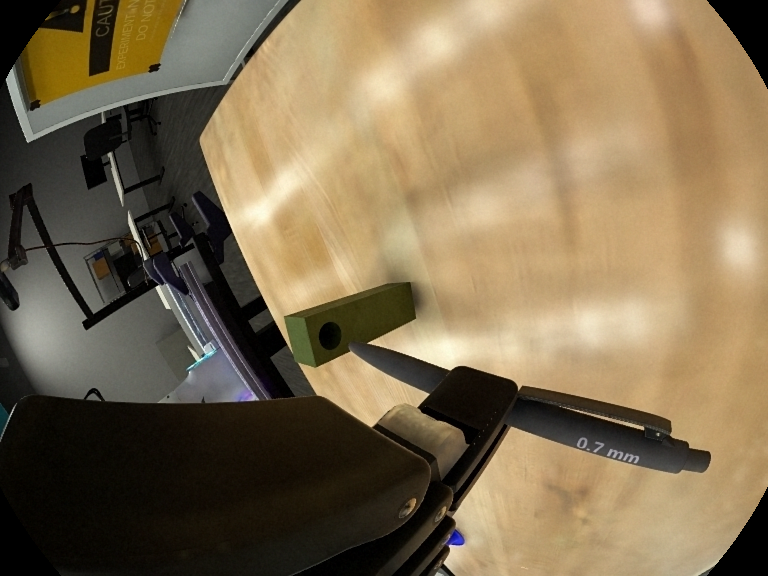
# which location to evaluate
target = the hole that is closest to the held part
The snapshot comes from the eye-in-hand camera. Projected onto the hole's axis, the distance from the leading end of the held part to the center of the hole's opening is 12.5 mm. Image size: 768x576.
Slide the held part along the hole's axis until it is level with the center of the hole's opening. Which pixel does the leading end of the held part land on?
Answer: (333, 342)
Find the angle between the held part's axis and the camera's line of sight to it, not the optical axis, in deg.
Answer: 44.4°
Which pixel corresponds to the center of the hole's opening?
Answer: (330, 335)
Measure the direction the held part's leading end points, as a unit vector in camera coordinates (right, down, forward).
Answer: [-0.72, -0.14, 0.68]
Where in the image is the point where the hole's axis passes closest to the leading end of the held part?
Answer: (348, 338)
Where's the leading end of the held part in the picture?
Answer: (351, 345)
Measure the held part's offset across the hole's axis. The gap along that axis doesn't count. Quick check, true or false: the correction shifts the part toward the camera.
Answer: True
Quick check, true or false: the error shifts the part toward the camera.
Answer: False
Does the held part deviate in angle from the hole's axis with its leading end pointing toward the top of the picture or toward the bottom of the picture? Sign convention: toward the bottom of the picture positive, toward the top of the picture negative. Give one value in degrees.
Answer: -10.6
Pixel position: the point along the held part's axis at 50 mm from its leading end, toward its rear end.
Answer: (450, 385)
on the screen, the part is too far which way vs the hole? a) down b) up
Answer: a
